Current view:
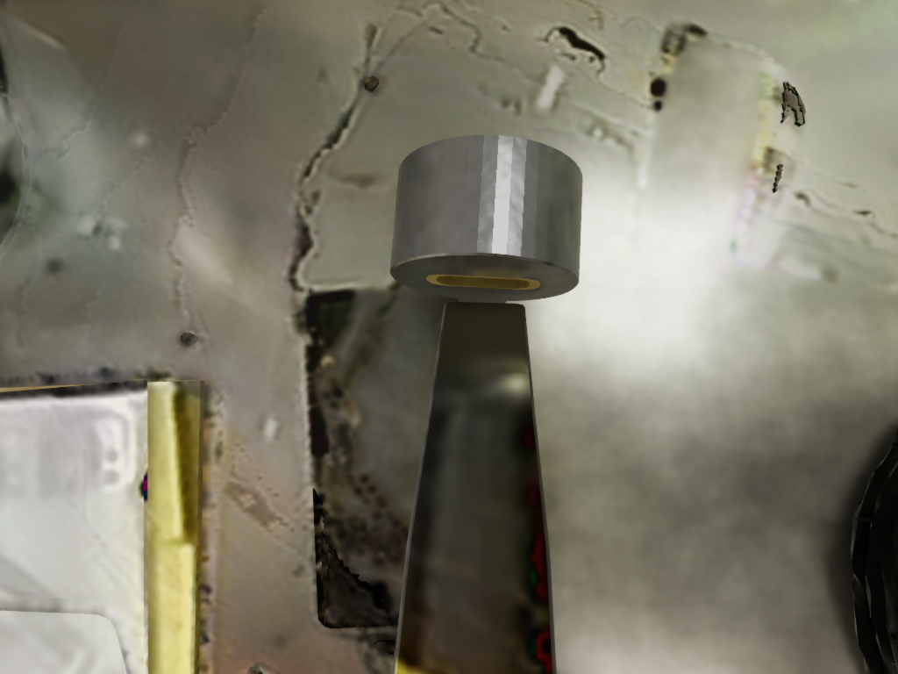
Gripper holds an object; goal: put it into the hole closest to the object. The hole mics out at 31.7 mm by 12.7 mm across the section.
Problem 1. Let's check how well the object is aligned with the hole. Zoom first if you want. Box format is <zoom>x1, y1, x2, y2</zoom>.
<zoom>190, 60, 730, 600</zoom>
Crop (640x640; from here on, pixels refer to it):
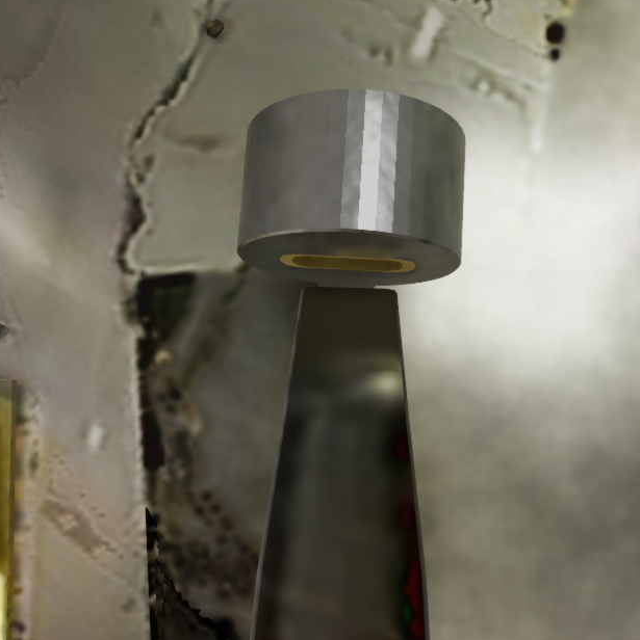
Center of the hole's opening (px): (347, 263)
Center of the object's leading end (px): (348, 293)
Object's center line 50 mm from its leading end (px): (344, 469)
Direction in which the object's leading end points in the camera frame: [0.05, -0.96, 0.27]
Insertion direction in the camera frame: [0.07, -0.99, 0.12]
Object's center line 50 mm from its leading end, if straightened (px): (338, 468)
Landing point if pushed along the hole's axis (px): (350, 267)
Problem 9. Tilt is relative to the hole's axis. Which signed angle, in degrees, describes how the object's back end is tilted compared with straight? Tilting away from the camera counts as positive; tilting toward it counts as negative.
-9°
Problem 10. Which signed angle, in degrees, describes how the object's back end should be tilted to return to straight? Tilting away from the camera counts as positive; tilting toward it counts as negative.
+9°
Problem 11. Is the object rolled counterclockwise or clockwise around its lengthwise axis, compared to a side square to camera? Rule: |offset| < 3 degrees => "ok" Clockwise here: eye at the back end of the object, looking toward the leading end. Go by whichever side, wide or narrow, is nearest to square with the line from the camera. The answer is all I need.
ok
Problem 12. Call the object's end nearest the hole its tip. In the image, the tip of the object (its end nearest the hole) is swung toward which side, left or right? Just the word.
left
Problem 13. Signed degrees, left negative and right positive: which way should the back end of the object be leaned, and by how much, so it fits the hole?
-2°
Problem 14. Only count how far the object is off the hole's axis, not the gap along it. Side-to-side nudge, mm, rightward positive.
-1.0 mm
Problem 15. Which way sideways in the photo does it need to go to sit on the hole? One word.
left
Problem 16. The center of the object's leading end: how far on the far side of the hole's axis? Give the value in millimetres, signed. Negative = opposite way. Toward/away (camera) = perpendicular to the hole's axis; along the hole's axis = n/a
4.1
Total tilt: 9 degrees
